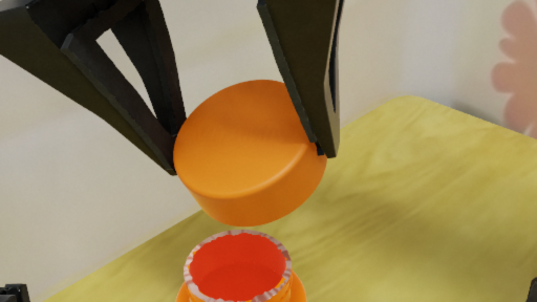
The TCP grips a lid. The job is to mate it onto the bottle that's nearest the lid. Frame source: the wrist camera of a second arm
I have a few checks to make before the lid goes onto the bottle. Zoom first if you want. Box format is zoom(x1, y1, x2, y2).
zoom(130, 22, 410, 302)
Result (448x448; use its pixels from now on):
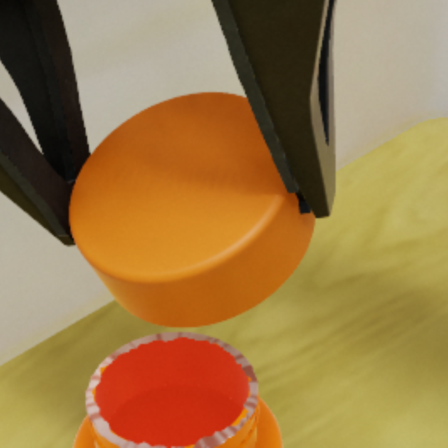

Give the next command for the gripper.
Tilt the lid's rear end 18 deg right and 17 deg to the far side, pivoting on its bottom. Move the lid 10 mm left and 11 mm to the near side. Then push it straight on.

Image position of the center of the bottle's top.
(172, 387)

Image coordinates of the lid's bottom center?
(205, 228)

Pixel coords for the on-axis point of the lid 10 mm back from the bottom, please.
(190, 202)

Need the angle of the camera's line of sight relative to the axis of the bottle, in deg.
46

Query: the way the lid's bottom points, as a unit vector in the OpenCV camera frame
[0.32, 0.59, 0.74]

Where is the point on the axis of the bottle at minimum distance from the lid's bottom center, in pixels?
(161, 262)

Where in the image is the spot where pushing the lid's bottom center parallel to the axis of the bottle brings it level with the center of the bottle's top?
(212, 351)

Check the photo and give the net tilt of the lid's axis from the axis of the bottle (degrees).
24
